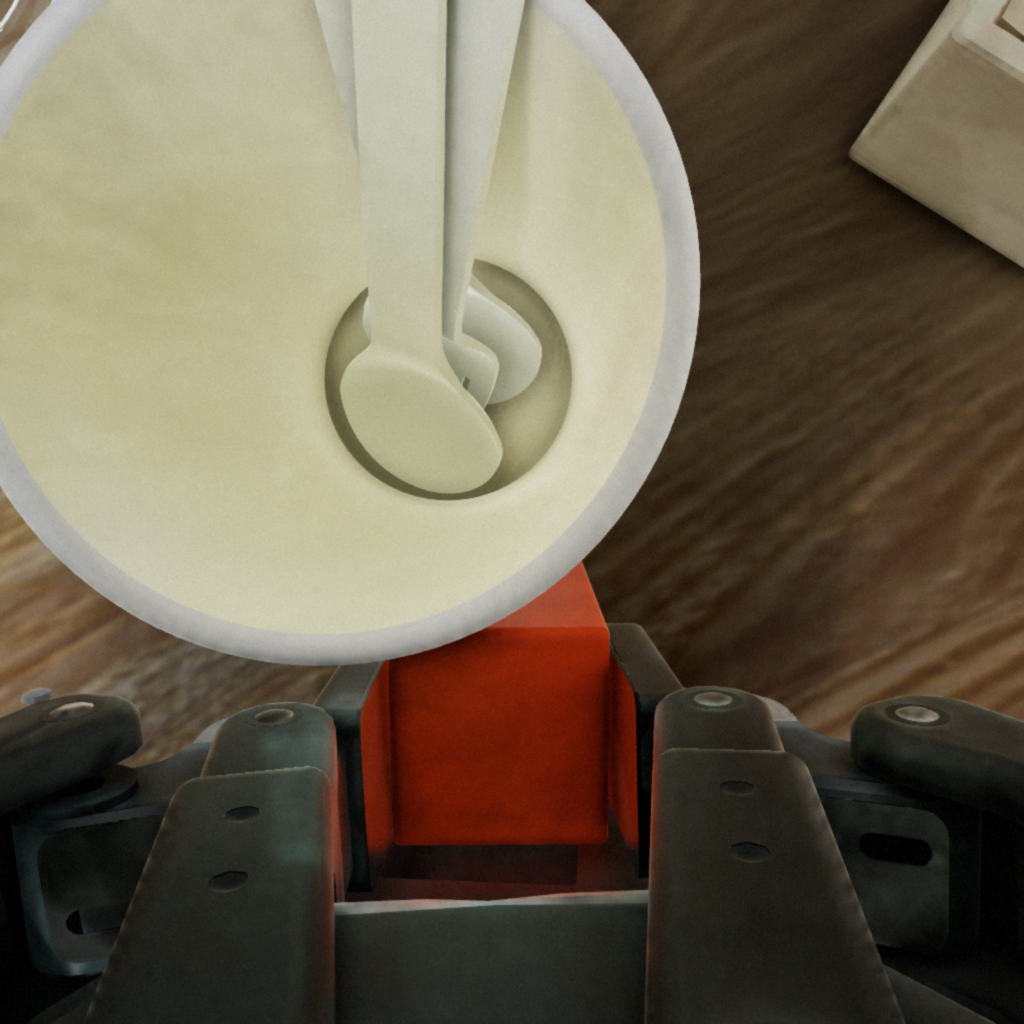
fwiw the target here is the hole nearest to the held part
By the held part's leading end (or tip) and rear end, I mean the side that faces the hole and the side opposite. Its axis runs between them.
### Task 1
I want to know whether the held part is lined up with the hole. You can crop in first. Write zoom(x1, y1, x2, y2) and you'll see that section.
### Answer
zoom(120, 460, 660, 1000)
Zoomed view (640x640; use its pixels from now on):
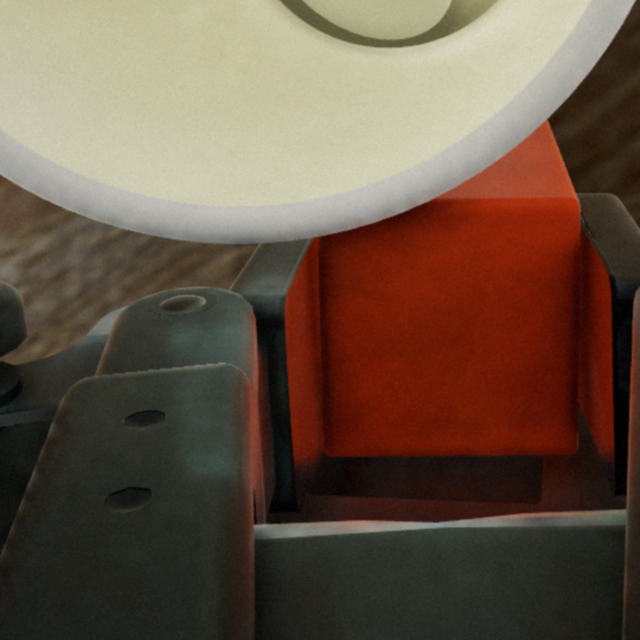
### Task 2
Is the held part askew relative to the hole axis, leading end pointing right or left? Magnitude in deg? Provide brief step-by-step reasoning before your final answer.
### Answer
Leading end at (453, 350)
20 mm back along its center line: (452, 209)
If it were straight, that would be at (453, 207)
The difference has a component of 1.1 px left
At about 7.35 px/mm, that's 1.1 / 7.35 = 0.1 mm
Its rear end leans asin(0.1 / 20) = 0° that way
Answer: 0 degrees
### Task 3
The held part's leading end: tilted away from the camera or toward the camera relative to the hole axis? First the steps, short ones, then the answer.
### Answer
If it were straight, the held part would be seen about 71° from end-on
It's seen about 67° from end-on
Its rear end leans 71 - 67 = 4° toward the camera, so its leading end points away from the camera
Answer: Away
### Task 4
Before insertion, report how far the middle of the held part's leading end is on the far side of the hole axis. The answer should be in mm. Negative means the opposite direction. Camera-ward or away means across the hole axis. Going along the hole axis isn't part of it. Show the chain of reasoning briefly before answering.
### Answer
Leading end at (453, 350), hole at (434, 394)
Gap along the axis ≈ 5.4 mm
Pushed straight in, it lands at (453, 388)
Its miss has a component of 5.8 px away from the camera
Scale that way ≈ 2.71 px/mm
Offset = 5.8 / 2.71 = 2.1 mm
Answer: 2.1
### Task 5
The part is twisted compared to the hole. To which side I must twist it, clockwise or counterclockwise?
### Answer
Clockwise
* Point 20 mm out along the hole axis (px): (434, 249)
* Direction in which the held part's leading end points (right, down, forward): [0.01, 0.99, 0.15]
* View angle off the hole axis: 69 degrees
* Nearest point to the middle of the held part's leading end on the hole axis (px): (434, 355)
